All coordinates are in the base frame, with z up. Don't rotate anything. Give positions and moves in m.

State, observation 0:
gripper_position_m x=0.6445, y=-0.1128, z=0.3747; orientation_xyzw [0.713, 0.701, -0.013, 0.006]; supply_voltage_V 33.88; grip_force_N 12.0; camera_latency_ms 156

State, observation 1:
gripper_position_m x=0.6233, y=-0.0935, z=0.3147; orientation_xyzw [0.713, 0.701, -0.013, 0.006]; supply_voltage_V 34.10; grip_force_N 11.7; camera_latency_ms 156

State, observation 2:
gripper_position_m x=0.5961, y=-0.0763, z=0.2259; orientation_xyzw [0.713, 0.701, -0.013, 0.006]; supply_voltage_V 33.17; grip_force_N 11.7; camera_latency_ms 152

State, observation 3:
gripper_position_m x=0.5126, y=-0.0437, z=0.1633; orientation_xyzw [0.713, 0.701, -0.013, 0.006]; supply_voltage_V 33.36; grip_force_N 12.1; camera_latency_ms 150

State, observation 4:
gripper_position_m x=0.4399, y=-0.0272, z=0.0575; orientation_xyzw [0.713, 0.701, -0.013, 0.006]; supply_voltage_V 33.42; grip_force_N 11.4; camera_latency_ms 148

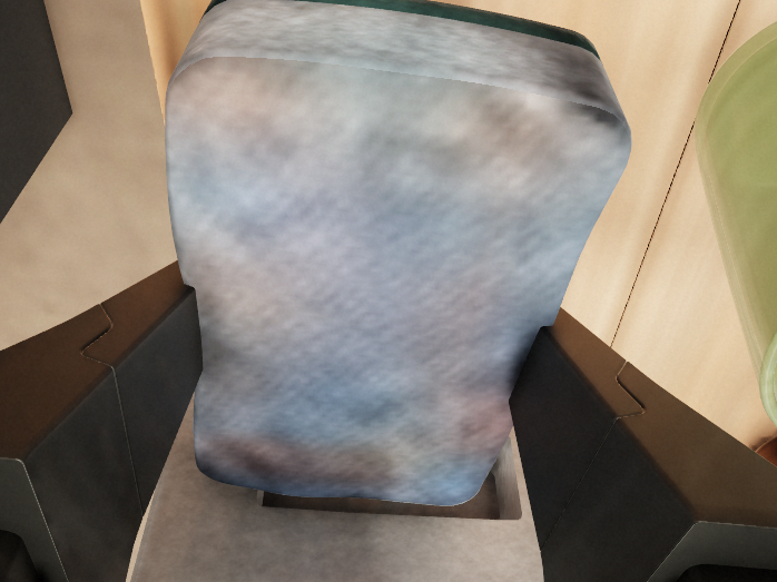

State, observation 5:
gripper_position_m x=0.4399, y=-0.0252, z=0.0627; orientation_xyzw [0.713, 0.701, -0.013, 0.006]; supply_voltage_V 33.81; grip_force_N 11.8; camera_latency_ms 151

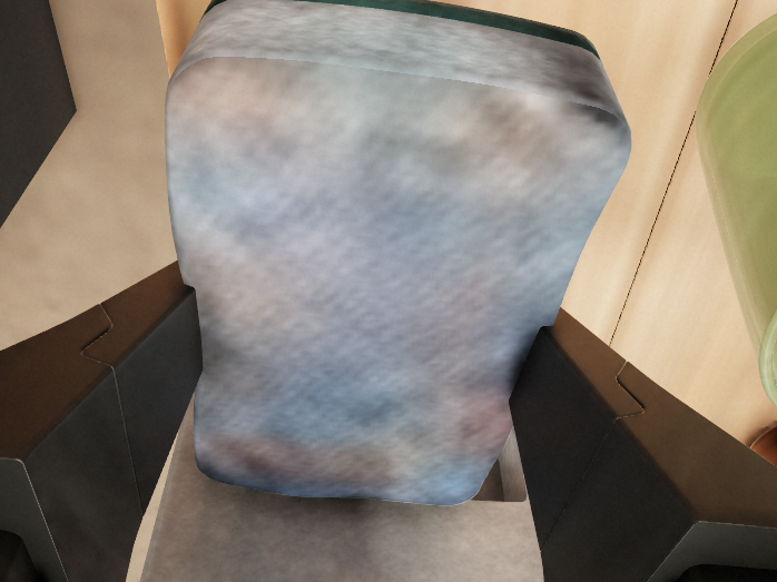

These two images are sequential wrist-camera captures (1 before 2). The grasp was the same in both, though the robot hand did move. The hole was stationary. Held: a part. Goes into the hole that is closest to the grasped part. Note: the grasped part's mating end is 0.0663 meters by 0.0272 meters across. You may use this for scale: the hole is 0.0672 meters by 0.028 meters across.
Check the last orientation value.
[0.713, 0.701, -0.013, 0.006]

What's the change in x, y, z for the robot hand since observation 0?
x=-0.2046, y=0.0876, z=-0.3120

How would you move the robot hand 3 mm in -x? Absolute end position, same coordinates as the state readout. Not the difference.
x=0.4369, y=-0.0252, z=0.0627
